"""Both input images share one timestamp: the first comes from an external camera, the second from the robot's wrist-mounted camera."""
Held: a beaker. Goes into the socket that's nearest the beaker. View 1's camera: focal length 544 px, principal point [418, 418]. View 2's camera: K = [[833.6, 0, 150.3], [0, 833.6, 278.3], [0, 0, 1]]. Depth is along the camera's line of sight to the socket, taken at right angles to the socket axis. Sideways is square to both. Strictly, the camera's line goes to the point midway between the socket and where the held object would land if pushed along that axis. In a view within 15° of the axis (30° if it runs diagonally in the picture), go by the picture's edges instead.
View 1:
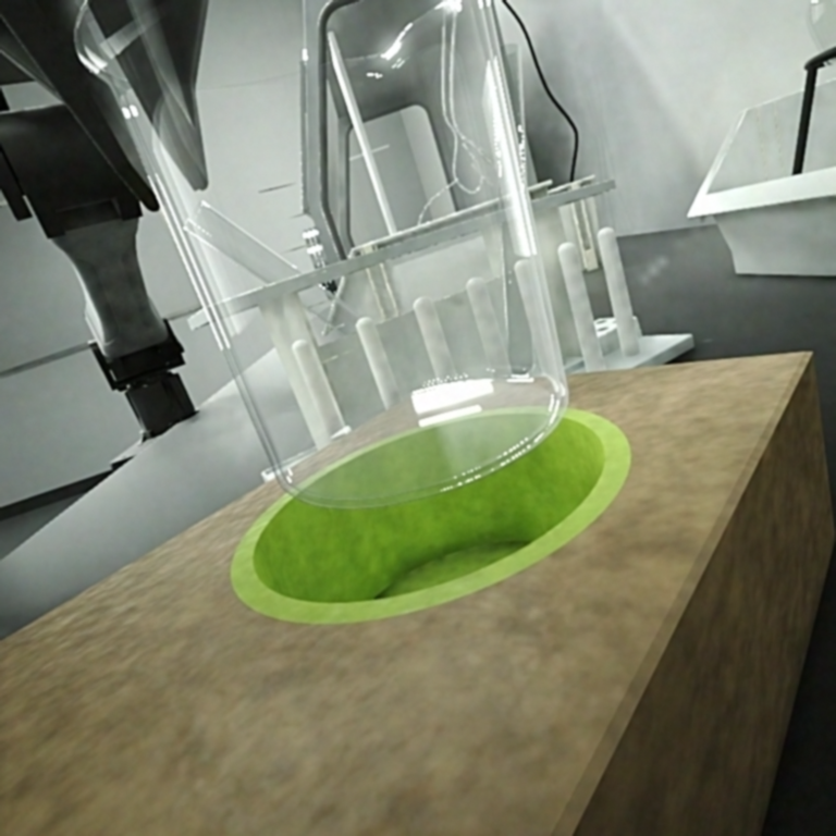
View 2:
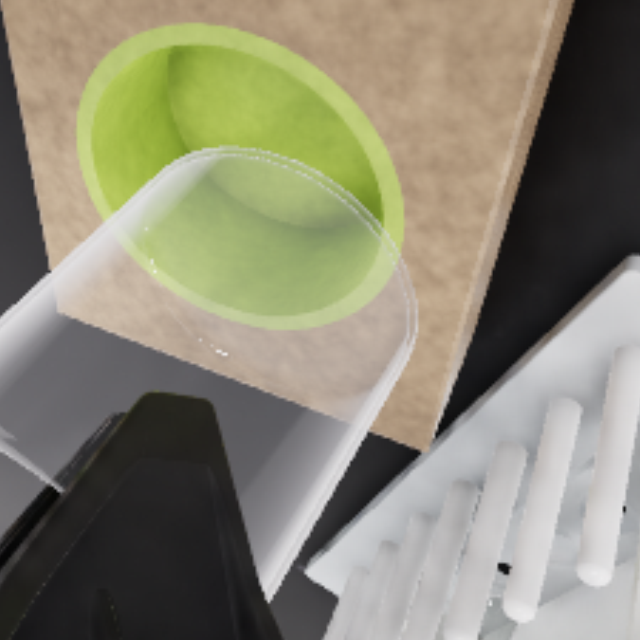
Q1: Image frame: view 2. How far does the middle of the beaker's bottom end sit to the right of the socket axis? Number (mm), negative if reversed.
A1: 19.7

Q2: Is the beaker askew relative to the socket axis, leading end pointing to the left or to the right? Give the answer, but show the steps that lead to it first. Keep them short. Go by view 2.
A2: Leading end at [272, 276]
30 mm back along its center line: [206, 357]
If it were straight, that would be at [215, 363]
The difference has a component of 10.1 px to the left
At about 4.74 px/mm, that's 10.1 / 4.74 = 2.1 mm
Its back end leans asin(2.1 / 30) = 4° that way, so its leading end points to the right
=> Right

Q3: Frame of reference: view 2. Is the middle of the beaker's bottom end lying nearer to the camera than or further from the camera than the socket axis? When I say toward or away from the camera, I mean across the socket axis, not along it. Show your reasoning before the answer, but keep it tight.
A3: View 2: leading end at [272, 276], socket at [226, 194]
View 1: leading end at [421, 433], socket at [423, 485]
Let g be the gap along the axis, d the offset away from view 2's camera, and s the offset to the right in view 2
s ≈ 19.7 mm
In view 2 it looks 8.4 mm out along the axis: 0.7 g + 0.72 d - 0.05 s = 8.4
In view 1 it looks 3.9 mm across the axis (right is positive): 0.96 d - 0.27 s = 3.9
Solving: g = 3.5 mm, d = 9.6 mm
=> Further
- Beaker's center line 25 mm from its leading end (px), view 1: [391, 335]
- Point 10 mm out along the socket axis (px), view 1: [408, 441]
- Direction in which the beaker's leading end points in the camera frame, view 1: [0.28, 0.90, 0.34]
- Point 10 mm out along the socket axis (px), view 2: [206, 219]
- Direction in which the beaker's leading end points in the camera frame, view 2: [0.55, -0.58, 0.60]
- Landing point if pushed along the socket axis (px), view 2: [278, 266]
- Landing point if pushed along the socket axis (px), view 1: [426, 447]

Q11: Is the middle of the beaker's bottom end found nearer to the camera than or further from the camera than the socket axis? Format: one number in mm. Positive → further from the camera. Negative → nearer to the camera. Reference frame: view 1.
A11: 21.5

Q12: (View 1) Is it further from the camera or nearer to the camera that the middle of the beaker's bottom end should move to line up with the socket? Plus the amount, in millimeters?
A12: Nearer, 21.5 mm
